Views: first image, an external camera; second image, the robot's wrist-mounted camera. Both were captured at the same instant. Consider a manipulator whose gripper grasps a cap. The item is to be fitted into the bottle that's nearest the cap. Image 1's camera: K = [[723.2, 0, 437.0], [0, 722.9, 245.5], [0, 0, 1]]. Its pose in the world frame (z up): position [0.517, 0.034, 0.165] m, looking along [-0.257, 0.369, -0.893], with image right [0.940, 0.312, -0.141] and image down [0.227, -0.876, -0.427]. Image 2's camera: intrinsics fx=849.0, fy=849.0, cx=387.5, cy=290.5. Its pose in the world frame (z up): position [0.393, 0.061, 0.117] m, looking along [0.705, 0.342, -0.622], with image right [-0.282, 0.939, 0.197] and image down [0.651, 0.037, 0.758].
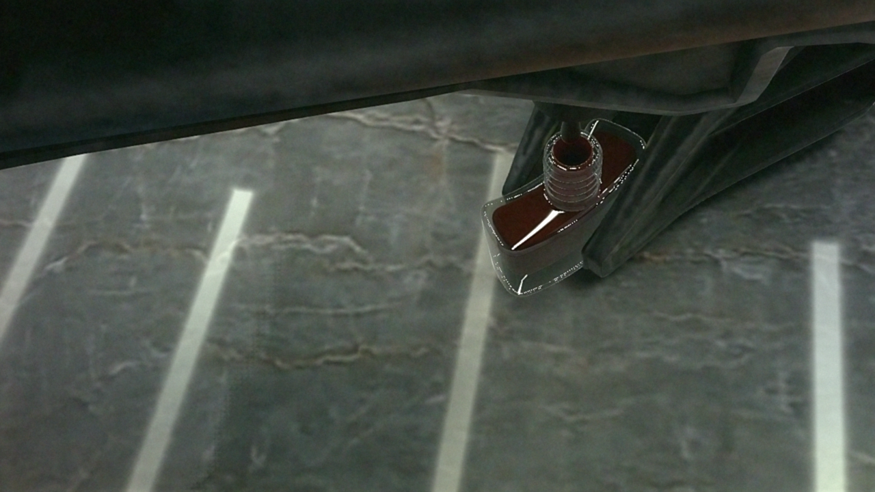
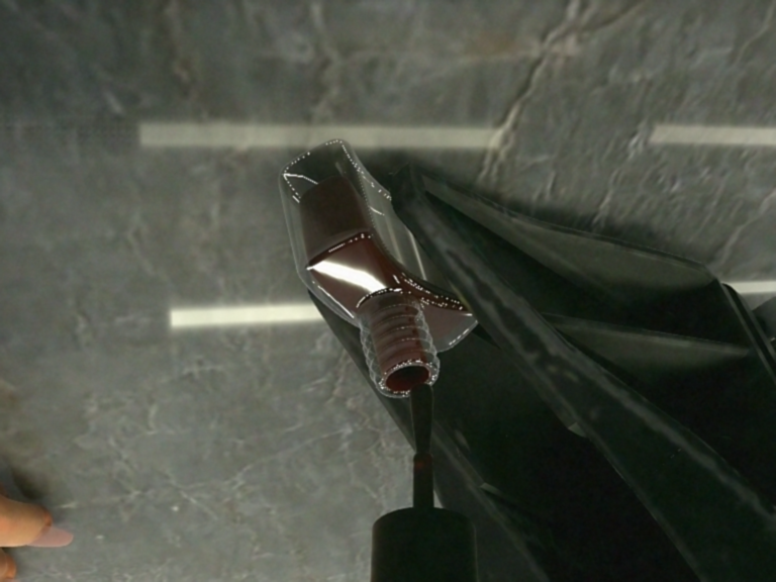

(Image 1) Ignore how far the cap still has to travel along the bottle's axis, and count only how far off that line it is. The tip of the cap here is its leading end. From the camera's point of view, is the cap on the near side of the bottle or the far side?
The far side.

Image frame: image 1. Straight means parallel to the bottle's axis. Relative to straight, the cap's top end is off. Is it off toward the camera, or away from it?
toward
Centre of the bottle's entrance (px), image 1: (572, 150)
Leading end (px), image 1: (570, 136)
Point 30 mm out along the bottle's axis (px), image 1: (577, 49)
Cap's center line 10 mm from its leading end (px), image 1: (571, 116)
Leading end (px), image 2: (421, 386)
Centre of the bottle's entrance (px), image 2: (407, 378)
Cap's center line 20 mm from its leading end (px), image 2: (422, 498)
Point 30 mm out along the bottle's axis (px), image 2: (451, 549)
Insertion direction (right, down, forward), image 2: [-0.20, -0.76, 0.62]
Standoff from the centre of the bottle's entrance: 2.2 mm
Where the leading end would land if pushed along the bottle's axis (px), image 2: (418, 375)
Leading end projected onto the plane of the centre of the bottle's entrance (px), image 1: (570, 142)
